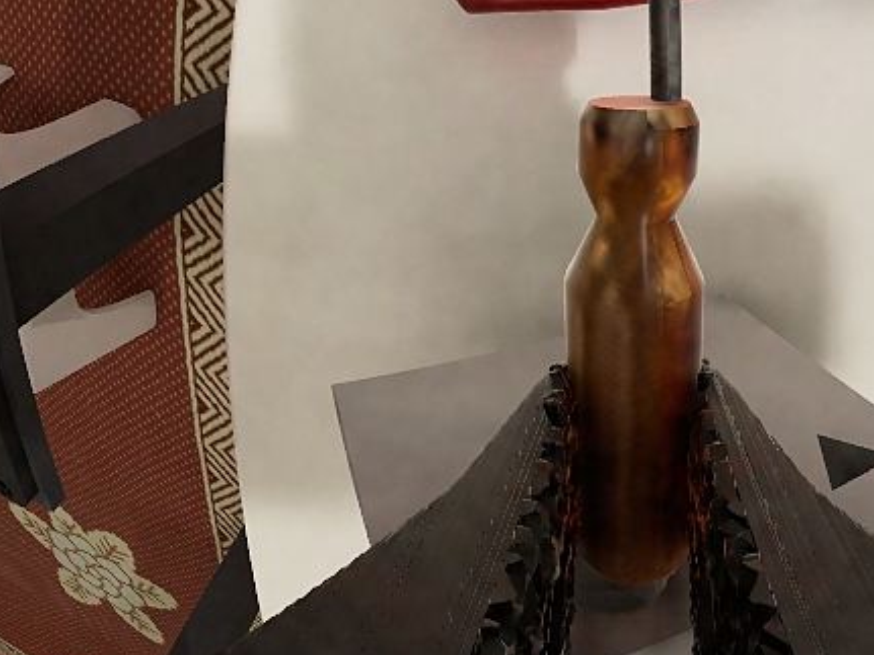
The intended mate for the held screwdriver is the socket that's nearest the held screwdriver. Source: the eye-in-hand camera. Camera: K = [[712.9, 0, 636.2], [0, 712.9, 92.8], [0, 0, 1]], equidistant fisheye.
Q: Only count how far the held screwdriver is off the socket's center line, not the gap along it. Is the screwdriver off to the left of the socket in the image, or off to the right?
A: It's off to the right.
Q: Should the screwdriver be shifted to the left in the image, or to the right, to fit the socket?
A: It should be shifted to the left.
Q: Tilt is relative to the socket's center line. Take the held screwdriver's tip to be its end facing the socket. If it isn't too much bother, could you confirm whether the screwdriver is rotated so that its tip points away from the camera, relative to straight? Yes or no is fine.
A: No
